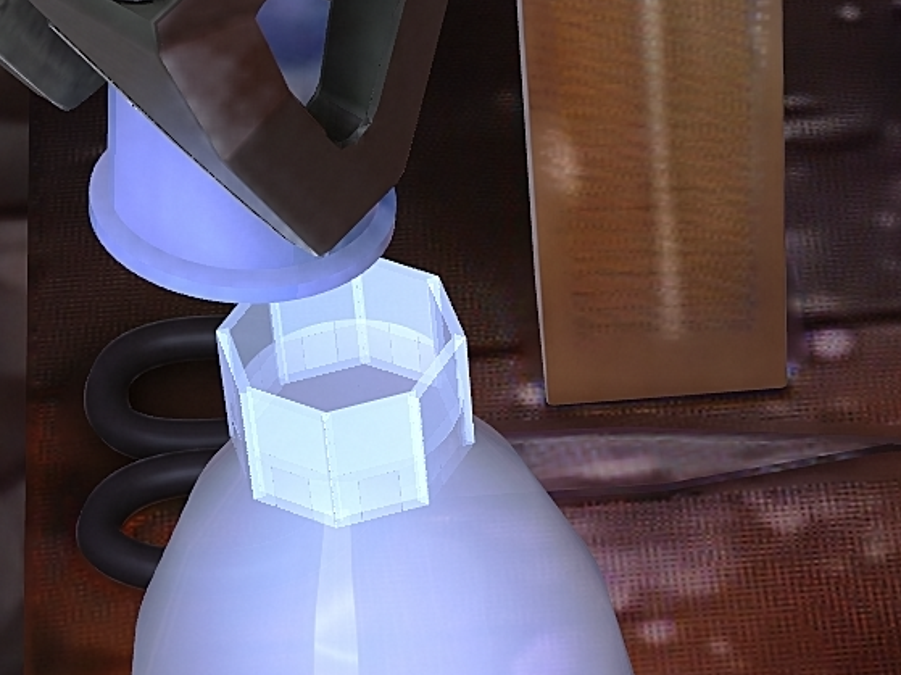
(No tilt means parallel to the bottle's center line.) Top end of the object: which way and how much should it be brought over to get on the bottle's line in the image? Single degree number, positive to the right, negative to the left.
-9°
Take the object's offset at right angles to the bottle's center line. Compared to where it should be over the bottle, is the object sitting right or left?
left
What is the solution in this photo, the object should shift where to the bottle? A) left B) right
B
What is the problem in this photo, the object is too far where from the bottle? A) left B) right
A
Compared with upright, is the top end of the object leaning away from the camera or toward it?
away
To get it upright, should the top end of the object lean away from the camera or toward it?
toward
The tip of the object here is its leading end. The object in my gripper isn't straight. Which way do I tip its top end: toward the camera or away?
Toward the camera.
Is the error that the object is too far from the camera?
Yes
